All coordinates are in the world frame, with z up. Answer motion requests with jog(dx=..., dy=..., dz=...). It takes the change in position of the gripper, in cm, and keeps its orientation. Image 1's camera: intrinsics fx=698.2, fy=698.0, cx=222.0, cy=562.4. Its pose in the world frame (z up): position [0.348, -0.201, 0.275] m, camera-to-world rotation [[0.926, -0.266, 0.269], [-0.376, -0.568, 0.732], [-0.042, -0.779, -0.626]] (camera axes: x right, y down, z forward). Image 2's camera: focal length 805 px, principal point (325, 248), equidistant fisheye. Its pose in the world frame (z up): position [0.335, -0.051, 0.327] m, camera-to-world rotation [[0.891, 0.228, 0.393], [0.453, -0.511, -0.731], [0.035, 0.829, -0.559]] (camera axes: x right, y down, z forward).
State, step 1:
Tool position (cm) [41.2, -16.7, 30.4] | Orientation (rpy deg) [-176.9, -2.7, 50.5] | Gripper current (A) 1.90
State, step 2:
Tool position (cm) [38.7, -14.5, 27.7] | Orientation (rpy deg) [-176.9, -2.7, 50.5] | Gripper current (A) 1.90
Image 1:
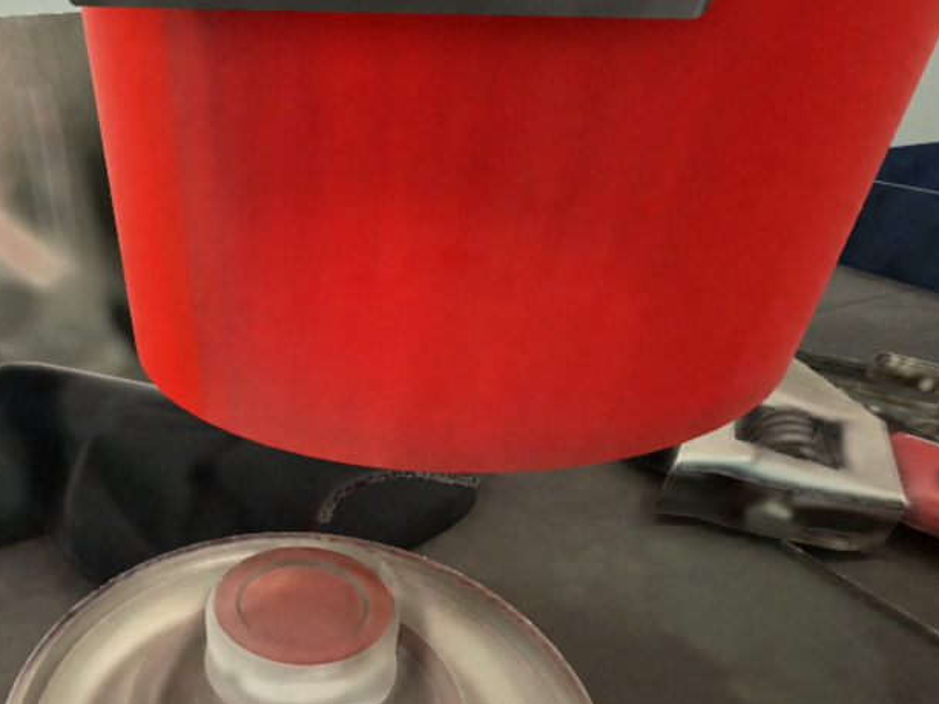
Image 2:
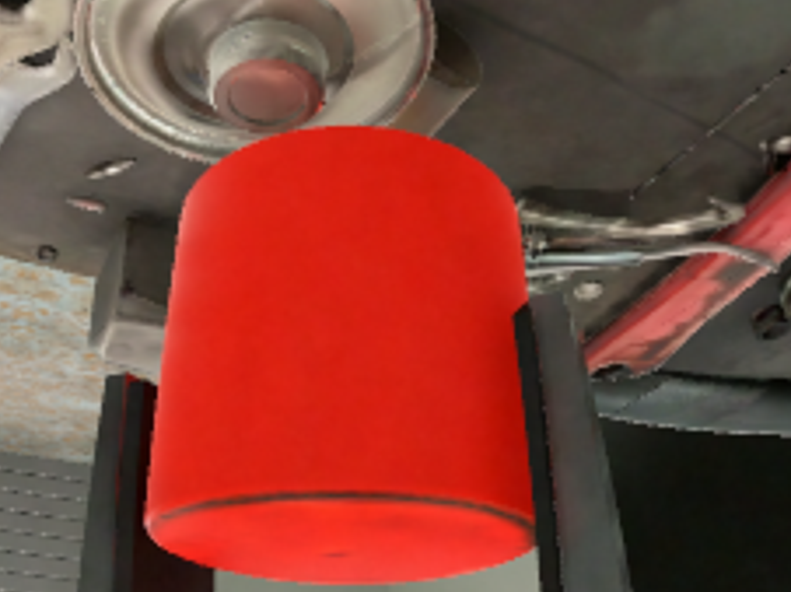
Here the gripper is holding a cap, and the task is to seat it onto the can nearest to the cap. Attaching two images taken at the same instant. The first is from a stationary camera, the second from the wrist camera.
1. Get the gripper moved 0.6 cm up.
jog(dx=0.0, dy=0.0, dz=0.6)
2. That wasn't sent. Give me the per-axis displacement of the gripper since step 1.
[-2.5, 2.2, -2.7]
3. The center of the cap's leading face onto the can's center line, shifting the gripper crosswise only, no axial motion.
jog(dx=-1.4, dy=-0.3, dz=0.0)
